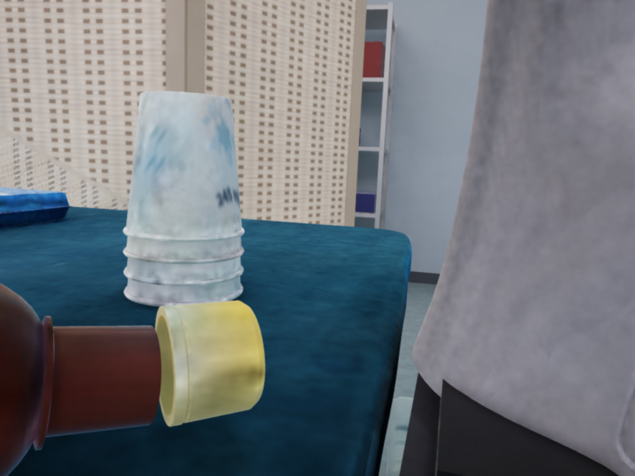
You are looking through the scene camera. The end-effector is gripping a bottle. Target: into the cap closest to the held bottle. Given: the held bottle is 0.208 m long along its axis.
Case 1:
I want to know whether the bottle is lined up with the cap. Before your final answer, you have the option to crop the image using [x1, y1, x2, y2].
[0, 226, 250, 476]
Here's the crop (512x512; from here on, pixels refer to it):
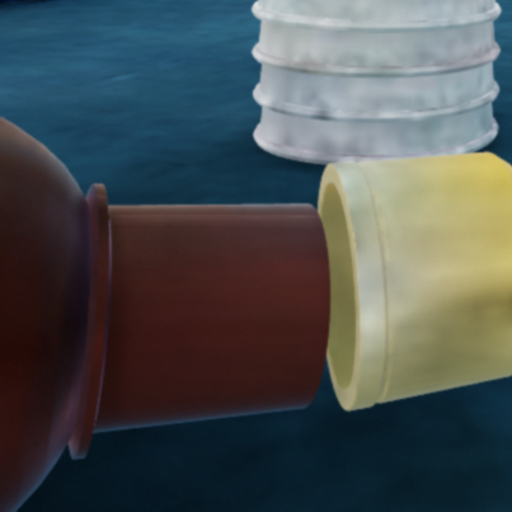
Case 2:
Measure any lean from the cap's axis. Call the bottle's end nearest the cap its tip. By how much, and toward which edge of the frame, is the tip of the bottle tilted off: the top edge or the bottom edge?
5° toward the bottom edge
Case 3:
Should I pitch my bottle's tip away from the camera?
No.
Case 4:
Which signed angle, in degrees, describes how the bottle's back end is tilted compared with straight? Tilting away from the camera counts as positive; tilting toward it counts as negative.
-7°
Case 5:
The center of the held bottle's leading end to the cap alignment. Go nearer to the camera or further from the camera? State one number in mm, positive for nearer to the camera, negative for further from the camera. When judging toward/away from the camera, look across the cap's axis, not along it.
0
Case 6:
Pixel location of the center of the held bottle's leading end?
(304, 303)
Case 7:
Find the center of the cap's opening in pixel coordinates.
(336, 284)
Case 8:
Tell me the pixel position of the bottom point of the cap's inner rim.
(344, 390)
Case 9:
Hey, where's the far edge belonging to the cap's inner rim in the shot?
(321, 287)
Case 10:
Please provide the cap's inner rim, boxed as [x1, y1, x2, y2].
[319, 183, 355, 389]
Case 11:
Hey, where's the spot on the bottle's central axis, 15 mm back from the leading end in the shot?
(175, 312)
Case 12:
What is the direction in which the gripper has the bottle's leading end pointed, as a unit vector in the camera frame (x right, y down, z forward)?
[0.84, 0.08, 0.54]
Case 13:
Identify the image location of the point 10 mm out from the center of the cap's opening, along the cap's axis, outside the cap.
(253, 296)
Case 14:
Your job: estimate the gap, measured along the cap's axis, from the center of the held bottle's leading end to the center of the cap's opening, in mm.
4
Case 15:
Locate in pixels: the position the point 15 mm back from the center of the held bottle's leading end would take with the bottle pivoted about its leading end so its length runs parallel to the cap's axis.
(174, 323)
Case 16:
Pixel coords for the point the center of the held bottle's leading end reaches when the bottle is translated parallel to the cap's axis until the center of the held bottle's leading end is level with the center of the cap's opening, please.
(337, 298)
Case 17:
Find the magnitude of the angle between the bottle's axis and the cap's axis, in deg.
9
